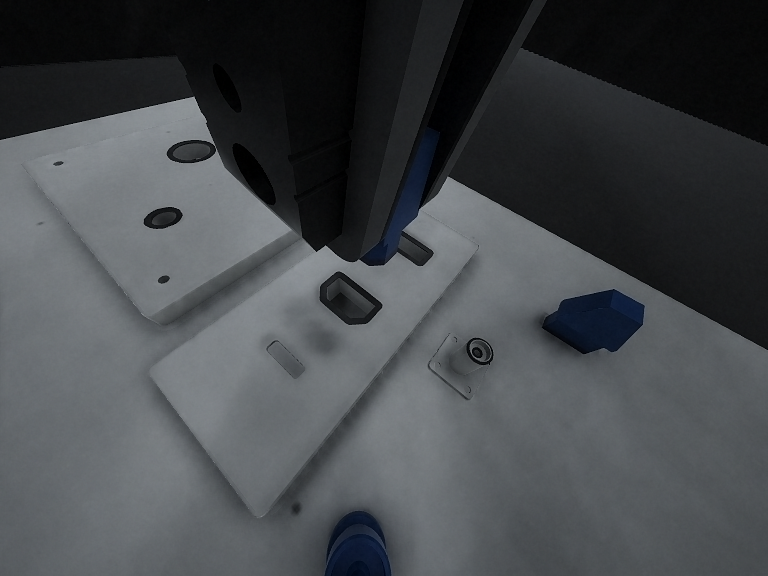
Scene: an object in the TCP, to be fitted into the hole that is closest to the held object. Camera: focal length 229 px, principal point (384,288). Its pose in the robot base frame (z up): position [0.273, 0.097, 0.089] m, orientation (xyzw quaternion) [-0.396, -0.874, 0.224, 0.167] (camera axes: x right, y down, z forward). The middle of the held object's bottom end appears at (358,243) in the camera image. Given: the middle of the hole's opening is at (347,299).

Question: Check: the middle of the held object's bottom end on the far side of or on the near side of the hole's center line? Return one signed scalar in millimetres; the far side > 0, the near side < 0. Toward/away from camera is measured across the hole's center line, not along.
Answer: -2

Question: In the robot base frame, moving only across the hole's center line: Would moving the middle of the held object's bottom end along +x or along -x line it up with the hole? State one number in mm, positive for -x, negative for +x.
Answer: -1

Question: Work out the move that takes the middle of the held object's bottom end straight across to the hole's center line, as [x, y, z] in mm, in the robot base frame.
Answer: [1.0, -3.6, 0.0]

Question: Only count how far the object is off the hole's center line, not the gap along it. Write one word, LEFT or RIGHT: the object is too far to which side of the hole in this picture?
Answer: RIGHT

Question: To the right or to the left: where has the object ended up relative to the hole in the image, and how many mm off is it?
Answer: To the right, 3 mm

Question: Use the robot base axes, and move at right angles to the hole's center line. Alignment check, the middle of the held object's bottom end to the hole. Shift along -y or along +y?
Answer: -y

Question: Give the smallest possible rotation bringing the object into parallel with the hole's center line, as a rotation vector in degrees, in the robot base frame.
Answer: [-1, 1, 0]

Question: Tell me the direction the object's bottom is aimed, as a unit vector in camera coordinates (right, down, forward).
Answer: [-0.11, 0.54, 0.84]

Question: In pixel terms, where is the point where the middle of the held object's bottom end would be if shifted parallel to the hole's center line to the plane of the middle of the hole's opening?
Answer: (356,303)

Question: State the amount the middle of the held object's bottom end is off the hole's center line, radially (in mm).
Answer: 4
